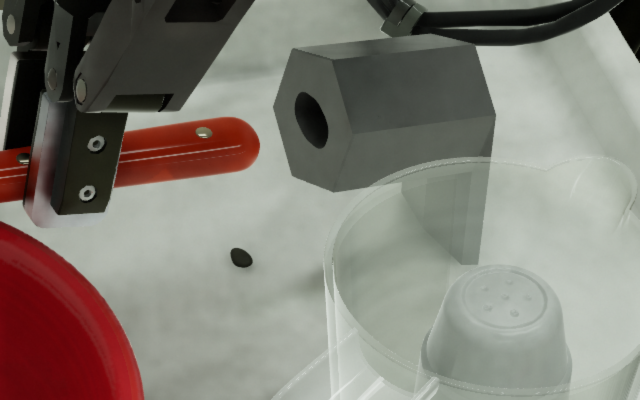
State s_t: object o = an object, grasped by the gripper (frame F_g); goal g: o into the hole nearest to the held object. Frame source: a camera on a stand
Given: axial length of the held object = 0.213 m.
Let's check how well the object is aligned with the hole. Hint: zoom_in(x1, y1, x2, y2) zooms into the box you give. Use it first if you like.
zoom_in(60, 0, 340, 280)
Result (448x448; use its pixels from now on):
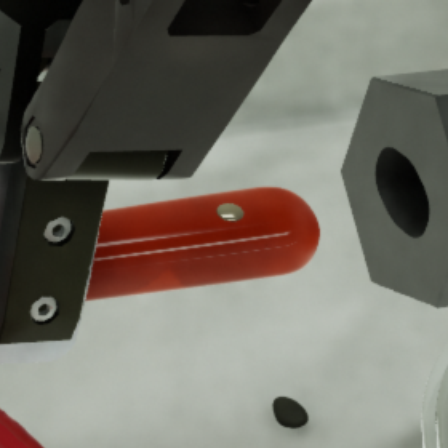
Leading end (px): [315, 224]
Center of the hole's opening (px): [402, 192]
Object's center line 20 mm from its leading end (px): [206, 240]
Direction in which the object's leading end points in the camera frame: [0.90, -0.15, 0.40]
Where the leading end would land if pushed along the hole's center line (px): [407, 212]
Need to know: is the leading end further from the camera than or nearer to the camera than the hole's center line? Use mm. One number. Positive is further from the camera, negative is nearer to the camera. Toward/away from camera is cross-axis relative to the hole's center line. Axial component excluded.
-1
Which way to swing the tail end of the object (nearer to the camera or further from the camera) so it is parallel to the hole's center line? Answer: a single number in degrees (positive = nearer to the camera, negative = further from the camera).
+7
